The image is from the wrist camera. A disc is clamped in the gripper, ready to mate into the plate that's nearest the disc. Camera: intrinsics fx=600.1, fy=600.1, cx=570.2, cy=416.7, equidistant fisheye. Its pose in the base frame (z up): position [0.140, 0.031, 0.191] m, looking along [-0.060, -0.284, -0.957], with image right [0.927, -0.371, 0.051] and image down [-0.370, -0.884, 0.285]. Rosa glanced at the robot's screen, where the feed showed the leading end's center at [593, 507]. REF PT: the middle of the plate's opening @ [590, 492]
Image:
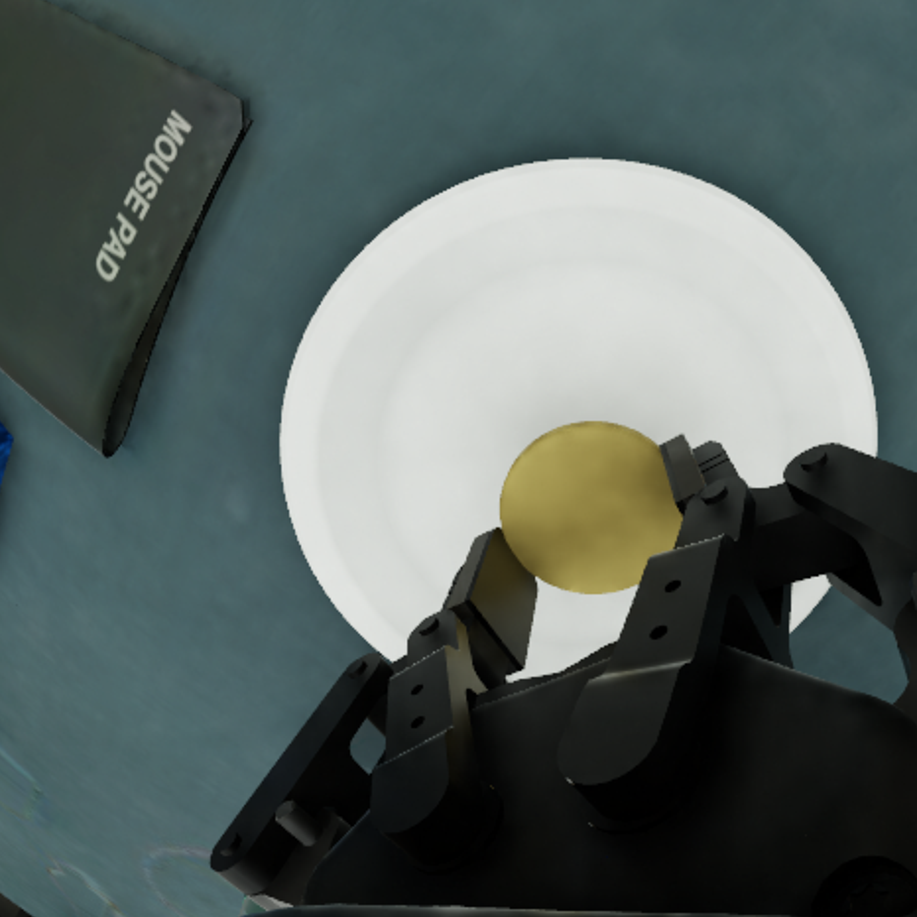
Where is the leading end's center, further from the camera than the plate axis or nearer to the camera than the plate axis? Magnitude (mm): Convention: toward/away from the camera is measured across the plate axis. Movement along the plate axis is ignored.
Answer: nearer, 8 mm
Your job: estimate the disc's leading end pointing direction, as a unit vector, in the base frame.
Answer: [0.10, -0.03, -1.00]
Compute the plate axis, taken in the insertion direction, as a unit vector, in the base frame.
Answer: [0.00, 0.00, -1.00]
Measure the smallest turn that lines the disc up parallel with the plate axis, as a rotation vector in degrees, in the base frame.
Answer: [2, 6, 0]
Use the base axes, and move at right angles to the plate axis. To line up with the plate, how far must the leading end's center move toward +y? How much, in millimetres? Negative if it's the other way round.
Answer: -8
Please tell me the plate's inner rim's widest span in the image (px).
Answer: 530 px
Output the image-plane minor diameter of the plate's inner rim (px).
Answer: 489 px
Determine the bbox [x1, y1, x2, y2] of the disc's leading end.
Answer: [502, 419, 685, 584]
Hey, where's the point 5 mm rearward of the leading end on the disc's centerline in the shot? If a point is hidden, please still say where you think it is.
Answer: [593, 515]
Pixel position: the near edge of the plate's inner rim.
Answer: [531, 207]
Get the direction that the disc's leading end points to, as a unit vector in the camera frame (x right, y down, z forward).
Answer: [0.05, -0.30, 0.95]
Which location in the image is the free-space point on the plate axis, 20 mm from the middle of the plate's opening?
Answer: [596, 521]
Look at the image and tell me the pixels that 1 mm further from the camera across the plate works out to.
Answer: 2.9
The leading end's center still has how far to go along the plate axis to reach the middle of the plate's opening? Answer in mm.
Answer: 28 mm
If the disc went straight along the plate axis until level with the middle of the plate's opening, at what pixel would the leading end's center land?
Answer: [585, 468]
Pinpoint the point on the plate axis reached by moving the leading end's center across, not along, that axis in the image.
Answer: [598, 534]
